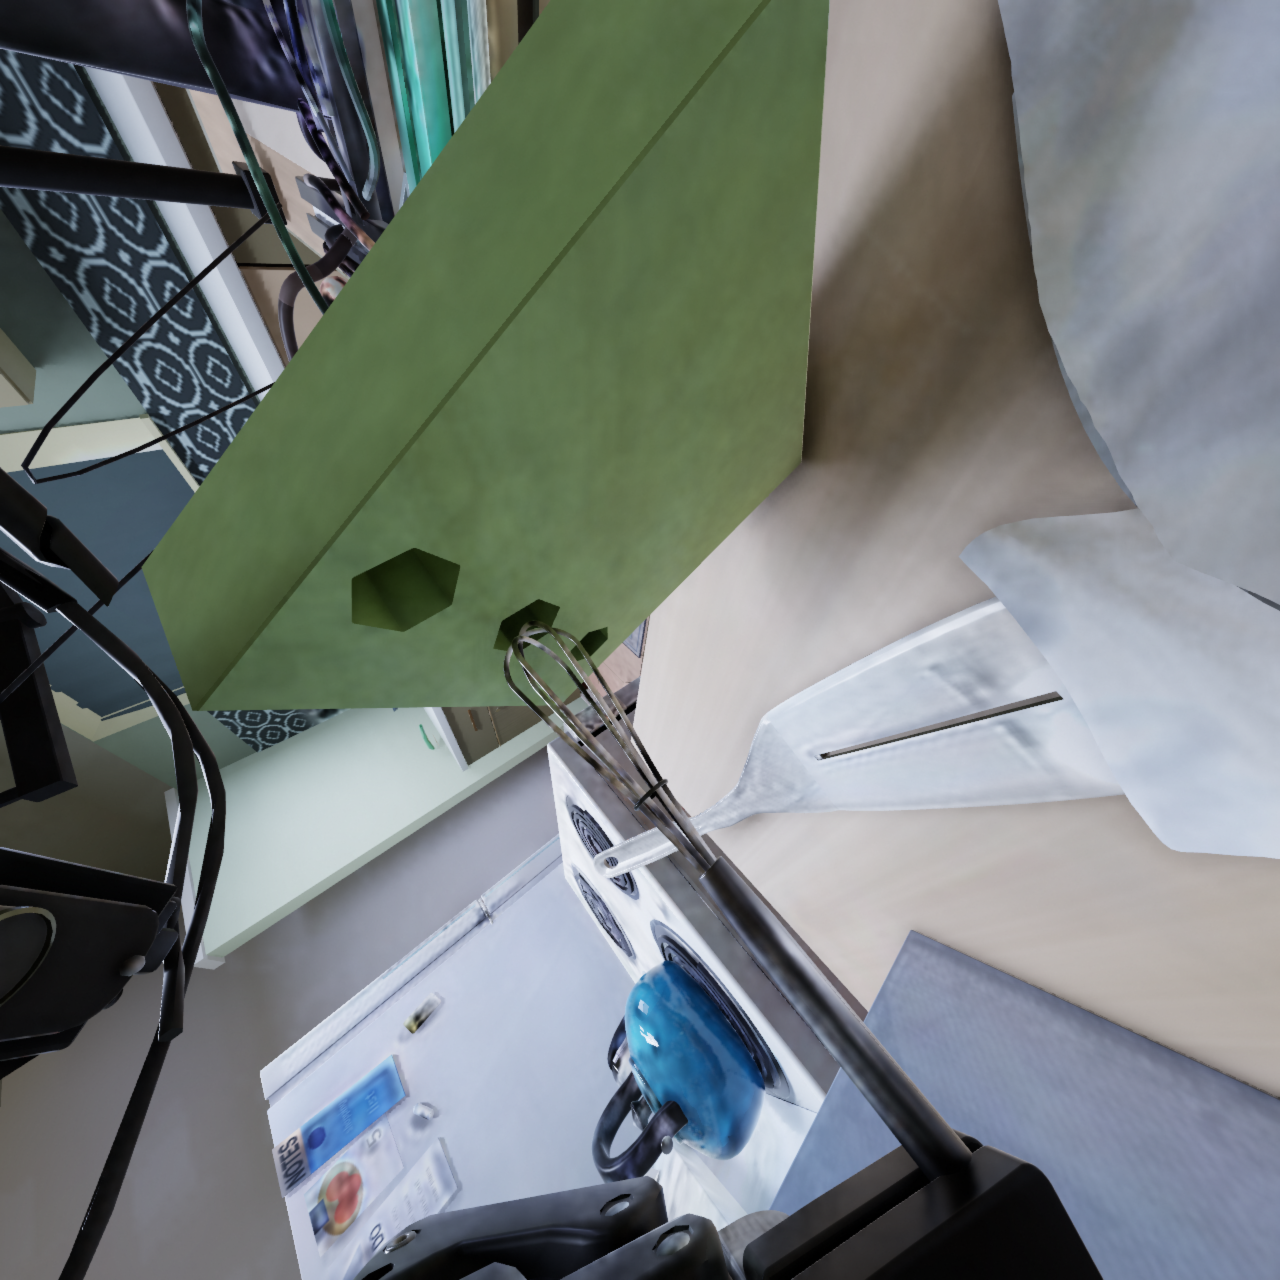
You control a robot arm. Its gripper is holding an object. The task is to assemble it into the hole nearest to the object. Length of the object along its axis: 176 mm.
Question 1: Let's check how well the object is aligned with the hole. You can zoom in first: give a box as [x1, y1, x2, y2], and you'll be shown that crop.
[350, 490, 670, 810]
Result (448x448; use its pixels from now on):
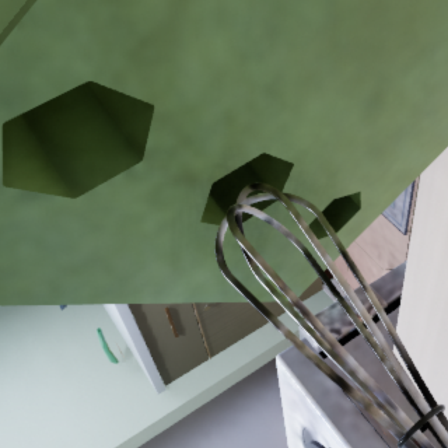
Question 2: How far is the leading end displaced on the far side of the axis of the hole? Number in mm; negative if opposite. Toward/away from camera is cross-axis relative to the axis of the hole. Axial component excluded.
-5.7
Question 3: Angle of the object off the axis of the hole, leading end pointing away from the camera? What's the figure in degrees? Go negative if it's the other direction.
3
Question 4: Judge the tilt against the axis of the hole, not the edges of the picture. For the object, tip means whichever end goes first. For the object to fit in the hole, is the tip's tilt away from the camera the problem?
Yes
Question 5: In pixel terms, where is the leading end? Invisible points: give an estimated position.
(238, 199)
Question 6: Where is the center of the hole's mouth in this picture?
(248, 192)
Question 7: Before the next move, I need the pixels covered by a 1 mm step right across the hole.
5.6
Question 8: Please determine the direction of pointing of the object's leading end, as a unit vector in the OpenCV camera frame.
[-0.64, -0.67, 0.38]
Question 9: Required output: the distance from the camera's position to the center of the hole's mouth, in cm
10.9 cm
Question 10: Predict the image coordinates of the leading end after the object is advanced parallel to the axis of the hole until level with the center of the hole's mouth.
(228, 186)
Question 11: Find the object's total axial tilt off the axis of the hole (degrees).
3
